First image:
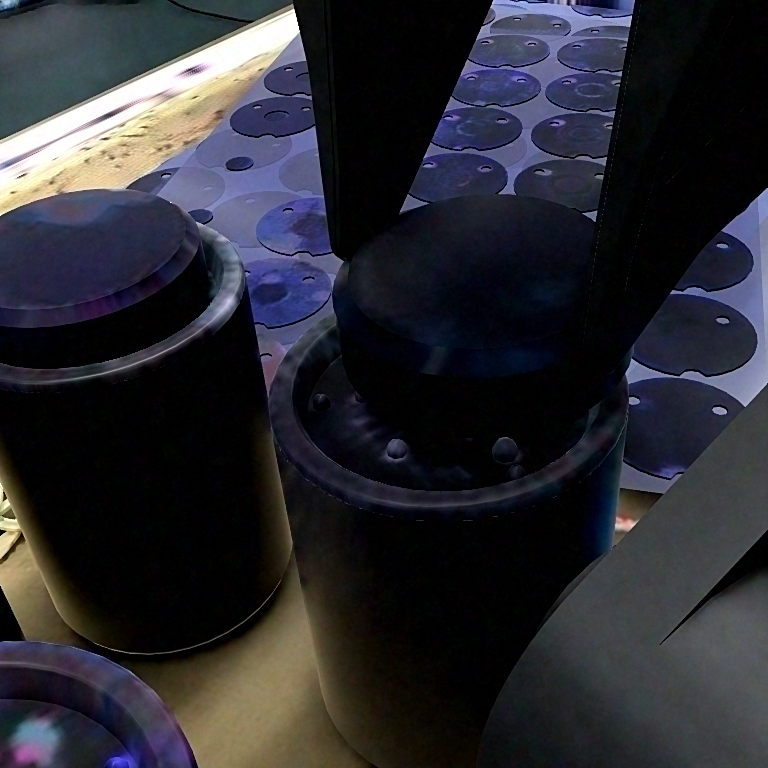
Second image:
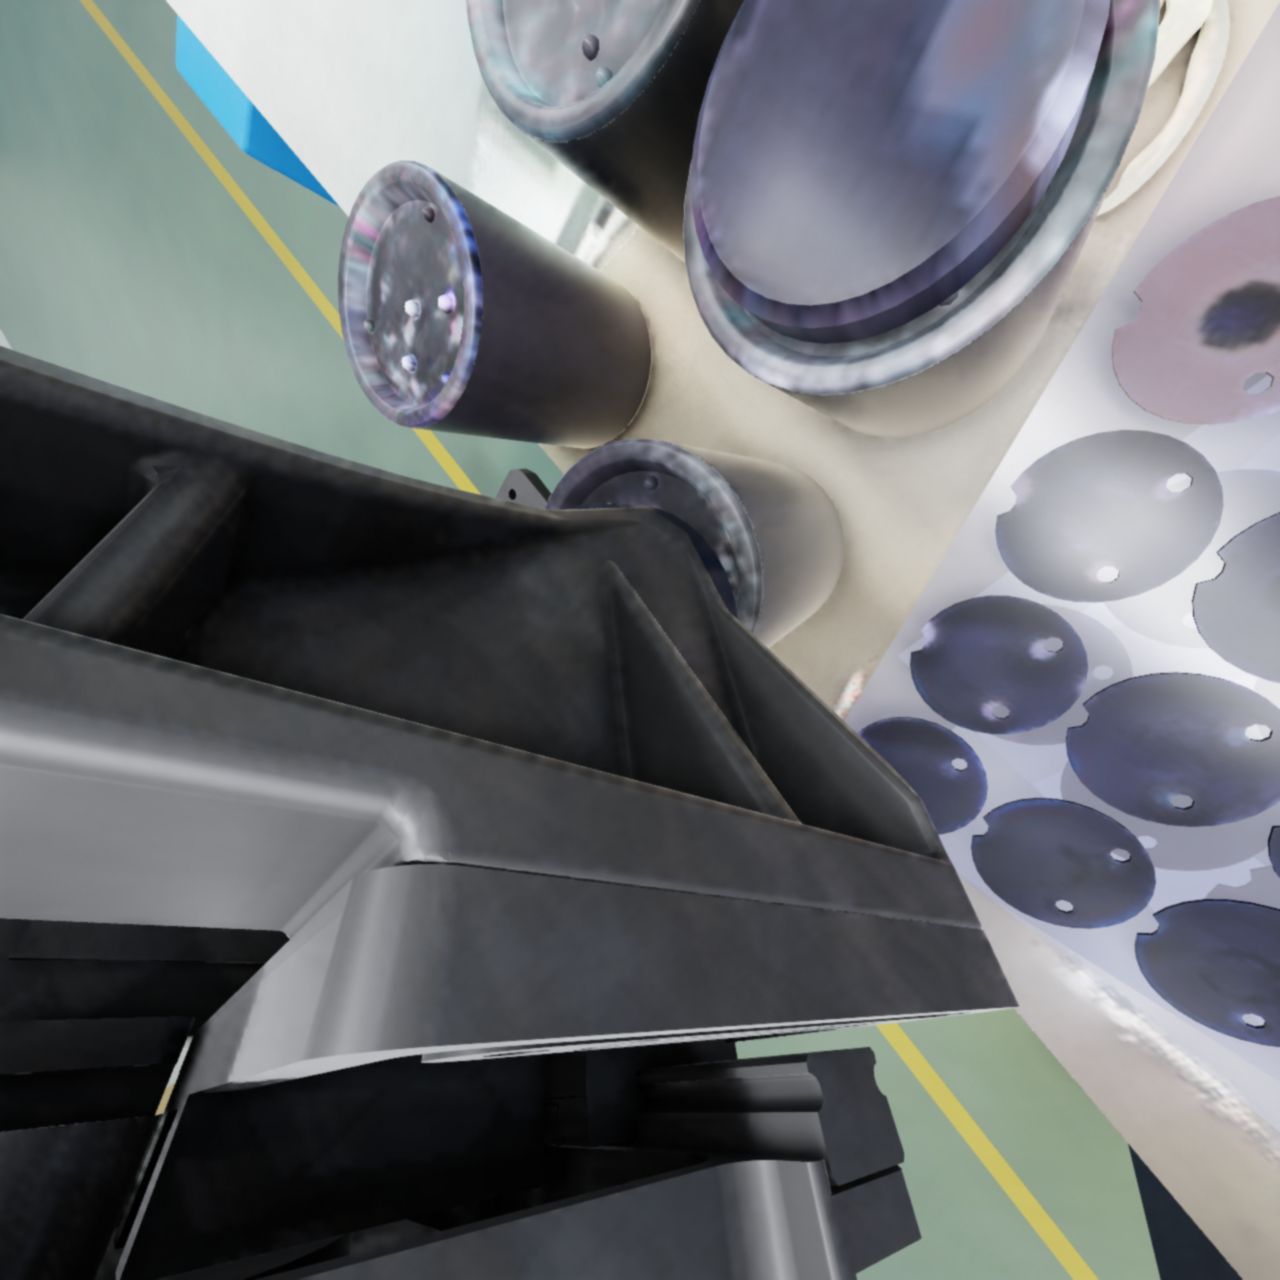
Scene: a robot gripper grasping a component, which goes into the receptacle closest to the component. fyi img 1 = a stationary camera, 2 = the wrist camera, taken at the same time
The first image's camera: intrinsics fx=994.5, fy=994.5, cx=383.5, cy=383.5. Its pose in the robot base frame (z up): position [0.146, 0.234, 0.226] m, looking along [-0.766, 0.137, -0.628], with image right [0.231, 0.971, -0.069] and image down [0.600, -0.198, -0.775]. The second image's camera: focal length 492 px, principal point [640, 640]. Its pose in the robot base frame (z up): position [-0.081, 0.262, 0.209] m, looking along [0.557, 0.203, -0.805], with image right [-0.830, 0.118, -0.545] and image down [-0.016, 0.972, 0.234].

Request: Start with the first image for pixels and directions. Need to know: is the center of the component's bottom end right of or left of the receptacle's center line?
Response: right
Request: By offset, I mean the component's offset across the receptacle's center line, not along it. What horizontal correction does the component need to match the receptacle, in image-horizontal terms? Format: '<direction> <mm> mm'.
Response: left 8.2 mm
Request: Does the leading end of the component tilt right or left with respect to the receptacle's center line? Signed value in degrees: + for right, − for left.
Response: +2
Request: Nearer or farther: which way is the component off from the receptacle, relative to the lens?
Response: Farther
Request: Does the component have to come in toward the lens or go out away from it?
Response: in
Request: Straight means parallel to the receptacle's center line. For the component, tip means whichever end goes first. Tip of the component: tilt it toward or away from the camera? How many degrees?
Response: Toward, 2°
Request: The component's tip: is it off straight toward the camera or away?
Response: Away, by 2°.
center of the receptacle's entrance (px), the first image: [445, 379]
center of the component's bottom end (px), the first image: [485, 337]
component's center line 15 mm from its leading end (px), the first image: [482, 275]
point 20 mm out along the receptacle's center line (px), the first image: [442, 296]
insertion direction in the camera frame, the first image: [0.07, 0.78, 0.63]
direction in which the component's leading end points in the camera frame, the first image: [0.11, 0.75, 0.65]
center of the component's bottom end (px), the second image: [632, 621]
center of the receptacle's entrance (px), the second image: [629, 582]
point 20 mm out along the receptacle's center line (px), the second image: [581, 594]
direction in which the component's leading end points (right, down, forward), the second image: [0.57, -0.19, 0.80]
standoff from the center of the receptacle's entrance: 5.7 mm
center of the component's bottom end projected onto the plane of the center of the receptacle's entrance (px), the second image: [644, 617]
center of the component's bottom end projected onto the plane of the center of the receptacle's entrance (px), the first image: [485, 359]
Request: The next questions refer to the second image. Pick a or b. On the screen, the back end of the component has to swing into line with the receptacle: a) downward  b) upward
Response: a
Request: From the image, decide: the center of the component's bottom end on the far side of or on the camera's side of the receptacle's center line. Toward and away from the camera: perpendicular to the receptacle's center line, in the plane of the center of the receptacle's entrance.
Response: camera's side
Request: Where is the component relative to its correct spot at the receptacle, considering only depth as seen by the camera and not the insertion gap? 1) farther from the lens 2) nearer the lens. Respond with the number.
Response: 2
